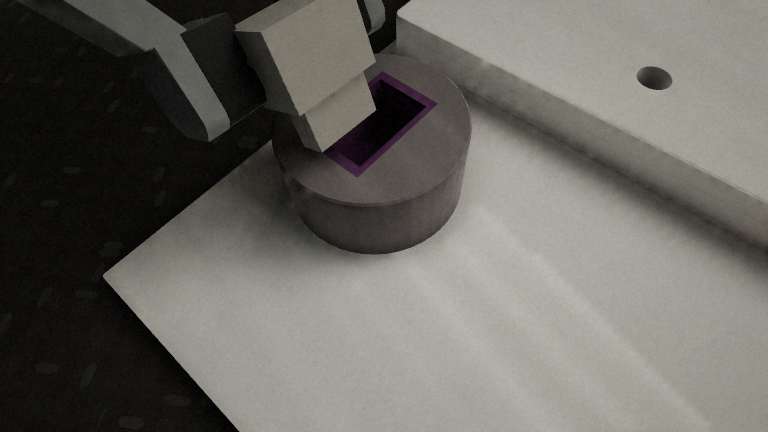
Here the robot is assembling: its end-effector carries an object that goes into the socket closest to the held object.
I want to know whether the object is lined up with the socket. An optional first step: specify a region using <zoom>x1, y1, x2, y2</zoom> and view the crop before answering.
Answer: <zoom>130, 0, 530, 400</zoom>
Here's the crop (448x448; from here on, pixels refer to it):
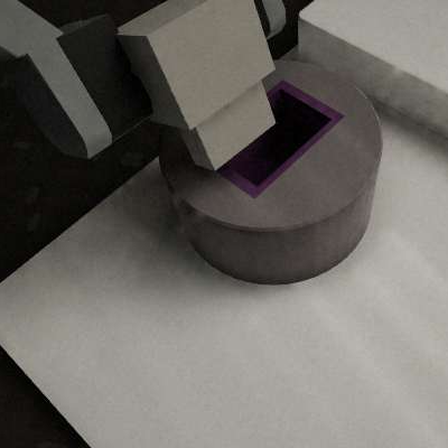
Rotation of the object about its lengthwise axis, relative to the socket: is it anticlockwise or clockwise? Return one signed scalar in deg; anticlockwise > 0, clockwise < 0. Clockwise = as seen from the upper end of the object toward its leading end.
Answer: +1
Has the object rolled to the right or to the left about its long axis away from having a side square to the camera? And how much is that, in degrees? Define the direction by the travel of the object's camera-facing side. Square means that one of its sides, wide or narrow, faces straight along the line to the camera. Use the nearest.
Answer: right, 31 deg
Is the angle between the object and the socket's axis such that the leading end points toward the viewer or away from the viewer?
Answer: toward
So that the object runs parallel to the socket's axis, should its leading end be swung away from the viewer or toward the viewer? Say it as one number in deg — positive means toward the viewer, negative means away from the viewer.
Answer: -20
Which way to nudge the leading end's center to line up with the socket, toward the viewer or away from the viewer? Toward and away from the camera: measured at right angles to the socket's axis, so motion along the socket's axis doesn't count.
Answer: away
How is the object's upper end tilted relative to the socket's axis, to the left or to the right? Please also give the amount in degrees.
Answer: left, 12 deg
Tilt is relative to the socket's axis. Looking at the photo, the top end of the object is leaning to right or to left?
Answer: left
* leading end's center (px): [233, 142]
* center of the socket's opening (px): [269, 134]
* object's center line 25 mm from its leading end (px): [179, 11]
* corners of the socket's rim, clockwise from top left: [205, 150], [280, 88], [332, 119], [257, 187]
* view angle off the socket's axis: 43 deg
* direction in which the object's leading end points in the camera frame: [0.29, 0.73, 0.62]
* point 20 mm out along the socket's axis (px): [262, 56]
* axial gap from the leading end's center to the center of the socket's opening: 7.1 mm
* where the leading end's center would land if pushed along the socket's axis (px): [237, 166]
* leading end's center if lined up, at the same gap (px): [267, 109]
